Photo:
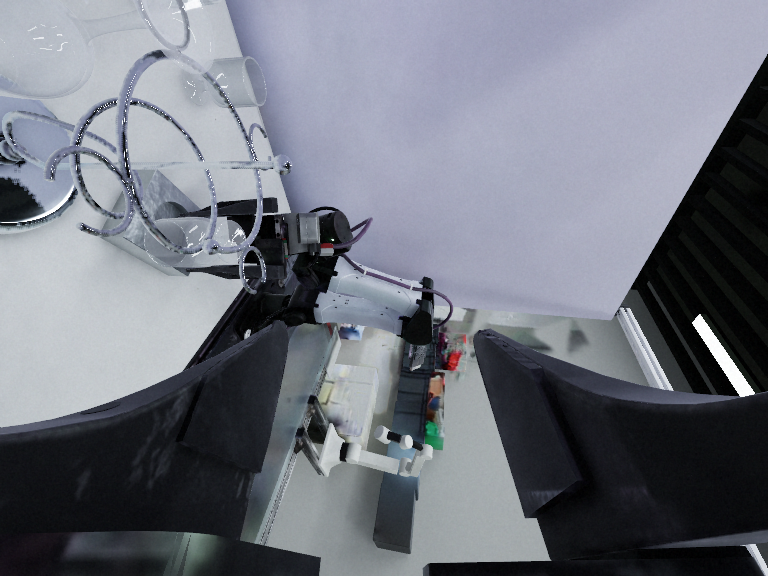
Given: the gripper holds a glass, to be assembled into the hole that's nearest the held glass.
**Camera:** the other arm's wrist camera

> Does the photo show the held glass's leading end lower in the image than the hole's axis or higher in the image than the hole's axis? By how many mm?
Lower, 23.6 mm

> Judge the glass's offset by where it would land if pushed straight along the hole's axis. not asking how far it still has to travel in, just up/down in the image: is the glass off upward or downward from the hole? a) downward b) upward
a

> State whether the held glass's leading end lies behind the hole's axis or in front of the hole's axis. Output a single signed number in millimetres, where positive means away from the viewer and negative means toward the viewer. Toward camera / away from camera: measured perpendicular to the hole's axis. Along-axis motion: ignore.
-18.6

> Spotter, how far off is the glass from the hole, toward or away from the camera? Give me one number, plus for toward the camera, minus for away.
+18.6 mm

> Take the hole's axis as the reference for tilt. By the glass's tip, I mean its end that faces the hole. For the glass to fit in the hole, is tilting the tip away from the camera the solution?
No

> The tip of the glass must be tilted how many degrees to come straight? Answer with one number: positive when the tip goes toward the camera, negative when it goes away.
+7°

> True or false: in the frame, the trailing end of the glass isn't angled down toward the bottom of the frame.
True

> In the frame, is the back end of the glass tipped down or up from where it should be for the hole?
up

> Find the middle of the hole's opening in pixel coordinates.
[174, 227]

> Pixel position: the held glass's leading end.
[167, 243]

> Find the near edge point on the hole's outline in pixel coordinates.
[152, 225]

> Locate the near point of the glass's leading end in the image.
[143, 243]

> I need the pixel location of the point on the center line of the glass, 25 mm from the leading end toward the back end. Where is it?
[181, 242]

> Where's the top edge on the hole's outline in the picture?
[172, 201]

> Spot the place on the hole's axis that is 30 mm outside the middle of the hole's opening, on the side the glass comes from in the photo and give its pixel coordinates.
[192, 227]

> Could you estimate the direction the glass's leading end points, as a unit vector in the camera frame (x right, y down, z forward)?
[-0.95, -0.02, 0.30]

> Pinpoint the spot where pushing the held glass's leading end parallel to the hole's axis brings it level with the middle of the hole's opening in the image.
[164, 243]
